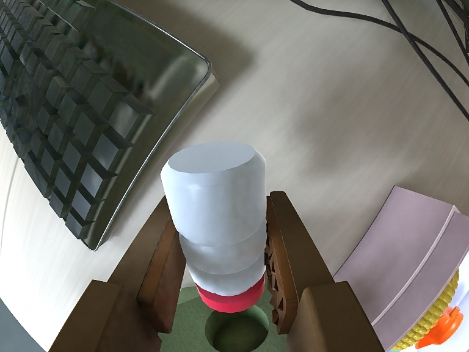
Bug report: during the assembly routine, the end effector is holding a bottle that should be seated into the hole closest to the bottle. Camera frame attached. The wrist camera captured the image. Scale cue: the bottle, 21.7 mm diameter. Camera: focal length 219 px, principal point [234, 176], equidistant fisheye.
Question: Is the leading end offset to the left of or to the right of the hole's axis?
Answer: Right

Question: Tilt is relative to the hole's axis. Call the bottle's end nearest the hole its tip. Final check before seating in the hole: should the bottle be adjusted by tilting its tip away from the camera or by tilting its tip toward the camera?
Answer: It should be adjusted by tilting its tip 3° toward the camera.

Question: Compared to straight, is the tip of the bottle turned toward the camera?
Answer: No

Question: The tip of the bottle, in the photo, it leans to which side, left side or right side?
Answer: left

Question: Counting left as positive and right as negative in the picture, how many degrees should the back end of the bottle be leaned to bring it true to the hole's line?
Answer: 2°

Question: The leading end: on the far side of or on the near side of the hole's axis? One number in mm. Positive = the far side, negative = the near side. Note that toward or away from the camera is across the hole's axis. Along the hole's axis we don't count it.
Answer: 5
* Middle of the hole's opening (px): [236, 326]
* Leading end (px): [231, 286]
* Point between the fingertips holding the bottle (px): [224, 214]
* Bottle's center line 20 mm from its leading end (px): [224, 242]
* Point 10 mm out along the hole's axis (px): [232, 313]
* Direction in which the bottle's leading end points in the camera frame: [0.09, 0.90, 0.43]
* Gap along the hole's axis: 19 mm
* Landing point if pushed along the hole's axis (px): [239, 314]
